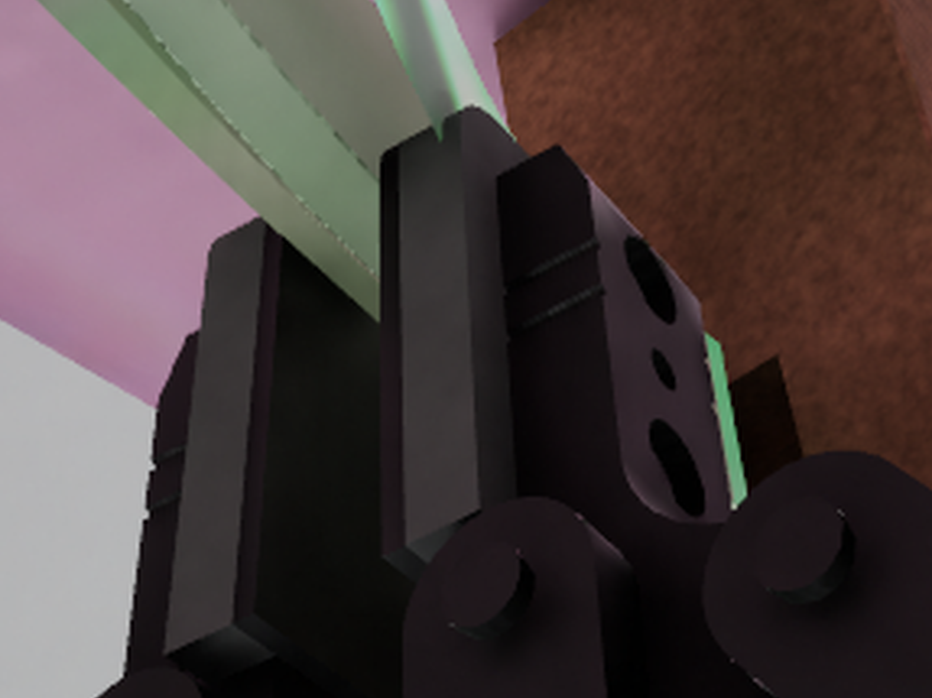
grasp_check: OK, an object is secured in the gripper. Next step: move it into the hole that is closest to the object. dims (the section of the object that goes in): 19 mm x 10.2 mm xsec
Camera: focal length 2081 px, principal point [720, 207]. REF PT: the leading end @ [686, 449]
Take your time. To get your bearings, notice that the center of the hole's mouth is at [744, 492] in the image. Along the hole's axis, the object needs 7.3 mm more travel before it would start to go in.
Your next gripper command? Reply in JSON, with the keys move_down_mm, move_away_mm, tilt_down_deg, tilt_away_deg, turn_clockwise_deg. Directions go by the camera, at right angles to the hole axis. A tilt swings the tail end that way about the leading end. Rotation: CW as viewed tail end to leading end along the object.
{"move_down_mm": 1.0, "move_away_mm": -1.5, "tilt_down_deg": 13, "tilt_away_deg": 1, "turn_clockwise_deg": 1}

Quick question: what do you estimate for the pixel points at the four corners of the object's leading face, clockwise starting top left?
[626, 389], [720, 344], [751, 514], [649, 561]

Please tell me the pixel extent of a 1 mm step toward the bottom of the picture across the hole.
11.6

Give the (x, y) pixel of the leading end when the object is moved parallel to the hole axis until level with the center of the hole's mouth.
[738, 476]

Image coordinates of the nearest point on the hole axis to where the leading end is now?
[691, 465]
